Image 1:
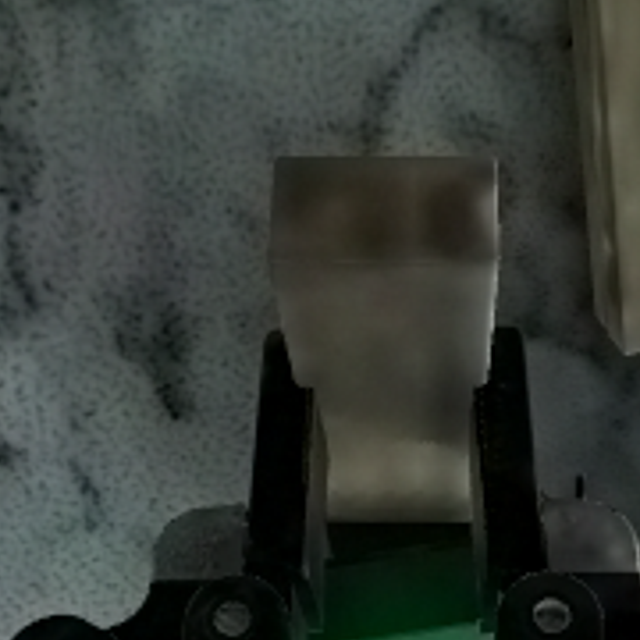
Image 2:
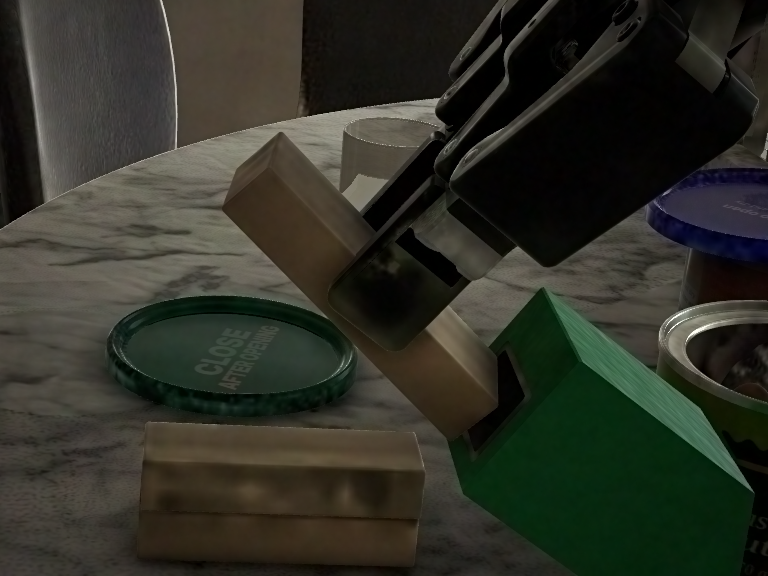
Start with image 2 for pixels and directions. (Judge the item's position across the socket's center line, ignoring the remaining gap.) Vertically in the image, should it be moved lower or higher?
Higher
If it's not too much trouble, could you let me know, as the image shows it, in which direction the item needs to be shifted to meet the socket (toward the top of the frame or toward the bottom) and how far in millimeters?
Toward the top of the frame, 2.1 mm
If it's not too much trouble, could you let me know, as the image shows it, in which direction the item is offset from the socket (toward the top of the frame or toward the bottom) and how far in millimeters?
Toward the bottom of the frame, 2.1 mm
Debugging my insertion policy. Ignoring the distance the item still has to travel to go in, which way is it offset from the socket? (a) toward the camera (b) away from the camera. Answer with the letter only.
b
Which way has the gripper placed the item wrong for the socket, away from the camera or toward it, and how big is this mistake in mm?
Away from the camera, 2.8 mm.
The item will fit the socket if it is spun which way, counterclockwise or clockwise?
counterclockwise
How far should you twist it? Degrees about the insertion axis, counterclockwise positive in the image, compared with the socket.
+8
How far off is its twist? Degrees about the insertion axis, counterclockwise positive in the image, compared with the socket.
-8
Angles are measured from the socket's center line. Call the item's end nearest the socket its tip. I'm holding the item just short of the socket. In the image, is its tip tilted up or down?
Down
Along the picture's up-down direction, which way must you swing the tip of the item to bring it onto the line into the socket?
Upward
